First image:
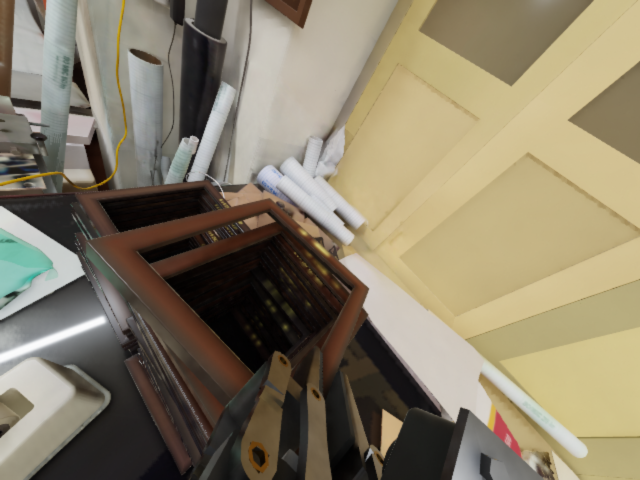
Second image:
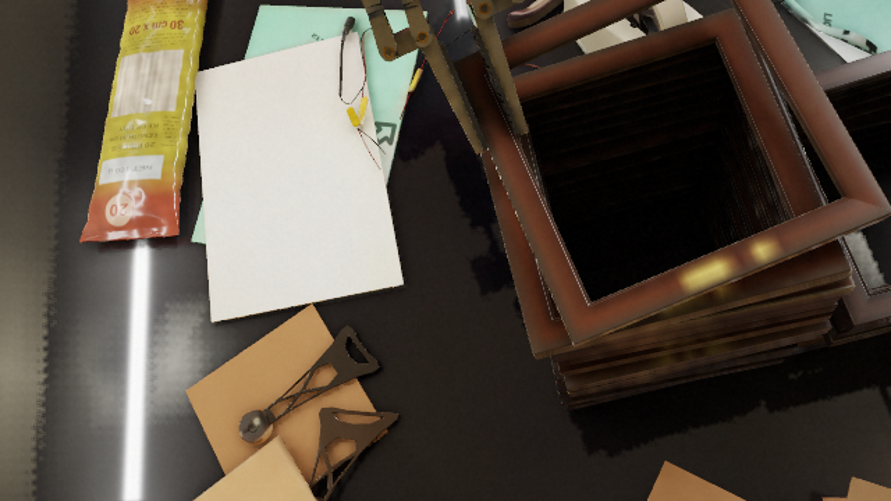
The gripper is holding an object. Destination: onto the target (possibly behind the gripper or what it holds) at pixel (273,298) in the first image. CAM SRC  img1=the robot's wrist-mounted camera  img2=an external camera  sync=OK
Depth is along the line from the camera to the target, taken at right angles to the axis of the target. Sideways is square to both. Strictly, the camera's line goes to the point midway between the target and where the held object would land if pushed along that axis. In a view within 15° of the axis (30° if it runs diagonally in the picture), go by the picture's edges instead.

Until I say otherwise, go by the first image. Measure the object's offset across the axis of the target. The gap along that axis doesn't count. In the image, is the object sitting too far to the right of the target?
No

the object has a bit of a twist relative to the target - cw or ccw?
ccw

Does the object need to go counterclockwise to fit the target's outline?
No

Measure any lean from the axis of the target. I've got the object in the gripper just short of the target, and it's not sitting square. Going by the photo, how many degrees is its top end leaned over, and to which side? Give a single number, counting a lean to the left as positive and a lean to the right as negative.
-2°

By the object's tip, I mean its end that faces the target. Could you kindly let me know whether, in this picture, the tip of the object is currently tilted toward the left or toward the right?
The tip is tilted toward the left.

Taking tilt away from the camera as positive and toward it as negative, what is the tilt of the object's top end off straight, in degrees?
+8°
